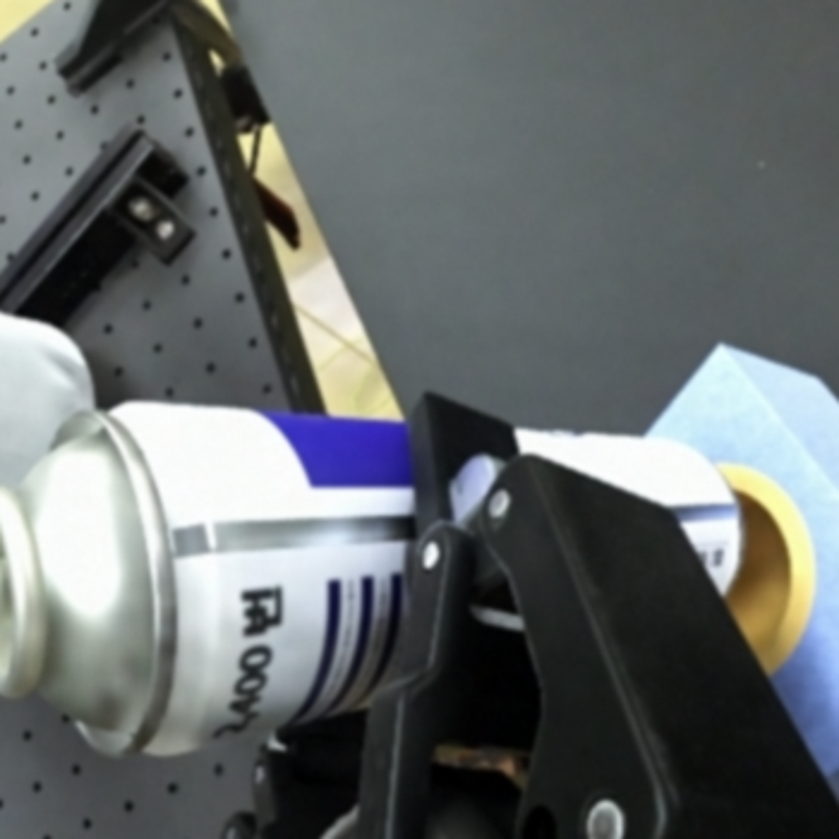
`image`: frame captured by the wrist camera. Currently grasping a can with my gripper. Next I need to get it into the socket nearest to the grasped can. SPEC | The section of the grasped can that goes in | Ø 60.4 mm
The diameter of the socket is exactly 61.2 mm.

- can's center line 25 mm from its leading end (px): (613, 540)
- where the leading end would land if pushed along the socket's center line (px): (706, 540)
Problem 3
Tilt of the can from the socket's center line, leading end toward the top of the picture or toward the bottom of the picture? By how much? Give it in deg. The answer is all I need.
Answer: up, 6 degrees
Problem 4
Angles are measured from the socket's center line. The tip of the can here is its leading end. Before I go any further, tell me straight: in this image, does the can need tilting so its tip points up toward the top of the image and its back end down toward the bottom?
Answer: No
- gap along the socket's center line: 22.2 mm
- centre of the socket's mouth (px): (710, 578)
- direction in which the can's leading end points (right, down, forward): [0.70, -0.07, 0.71]
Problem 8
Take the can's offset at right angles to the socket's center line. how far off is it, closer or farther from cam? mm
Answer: farther, 3.0 mm
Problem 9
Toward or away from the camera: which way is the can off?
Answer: Away from the camera
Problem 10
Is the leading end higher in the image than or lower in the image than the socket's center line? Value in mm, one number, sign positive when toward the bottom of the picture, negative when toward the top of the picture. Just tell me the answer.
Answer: -12.2
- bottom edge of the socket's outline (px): (701, 669)
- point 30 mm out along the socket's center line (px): (648, 574)
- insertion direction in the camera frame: [0.79, 0.05, 0.61]
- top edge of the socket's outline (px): (718, 486)
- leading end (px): (661, 536)
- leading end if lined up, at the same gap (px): (665, 575)
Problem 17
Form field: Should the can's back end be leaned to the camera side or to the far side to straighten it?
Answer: The back end should be leaned 9° to the far side.
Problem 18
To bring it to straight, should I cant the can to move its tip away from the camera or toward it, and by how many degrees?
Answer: Tip toward the camera, 9°
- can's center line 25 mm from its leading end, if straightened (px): (604, 529)
